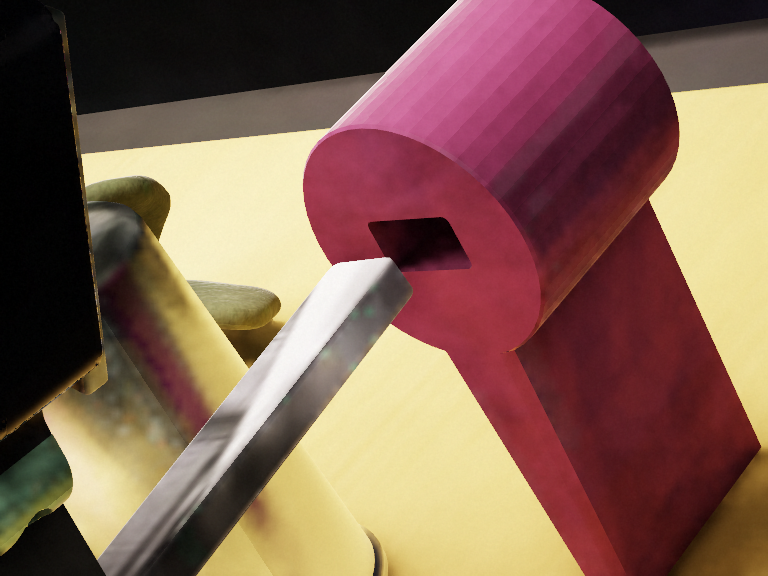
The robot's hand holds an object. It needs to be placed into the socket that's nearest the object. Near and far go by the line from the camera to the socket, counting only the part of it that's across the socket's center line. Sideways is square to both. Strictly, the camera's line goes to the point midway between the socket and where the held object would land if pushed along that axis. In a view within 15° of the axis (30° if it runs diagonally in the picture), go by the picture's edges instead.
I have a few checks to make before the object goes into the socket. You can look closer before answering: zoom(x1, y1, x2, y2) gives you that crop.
zoom(70, 140, 480, 550)
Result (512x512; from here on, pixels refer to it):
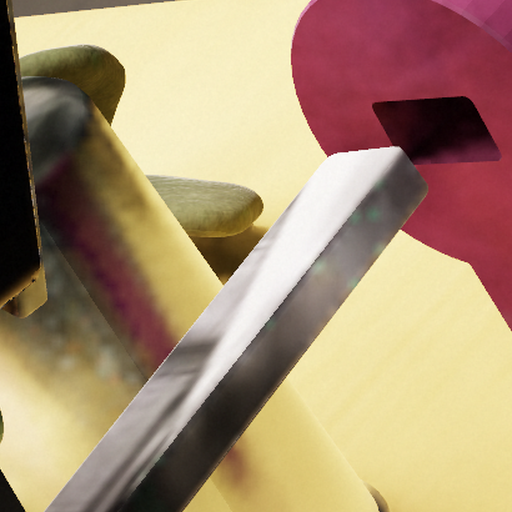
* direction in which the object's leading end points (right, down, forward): [0.51, -0.65, 0.56]
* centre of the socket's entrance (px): (436, 131)
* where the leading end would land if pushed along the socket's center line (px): (423, 121)
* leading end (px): (382, 167)

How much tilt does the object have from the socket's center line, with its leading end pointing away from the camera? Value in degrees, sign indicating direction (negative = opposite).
0

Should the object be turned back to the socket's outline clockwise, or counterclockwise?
clockwise

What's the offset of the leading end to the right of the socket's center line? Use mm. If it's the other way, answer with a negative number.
-2

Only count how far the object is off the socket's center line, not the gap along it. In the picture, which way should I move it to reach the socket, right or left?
right

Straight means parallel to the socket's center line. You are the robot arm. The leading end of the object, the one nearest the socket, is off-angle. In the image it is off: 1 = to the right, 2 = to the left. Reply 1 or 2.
2
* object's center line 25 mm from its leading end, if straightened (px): (274, 283)
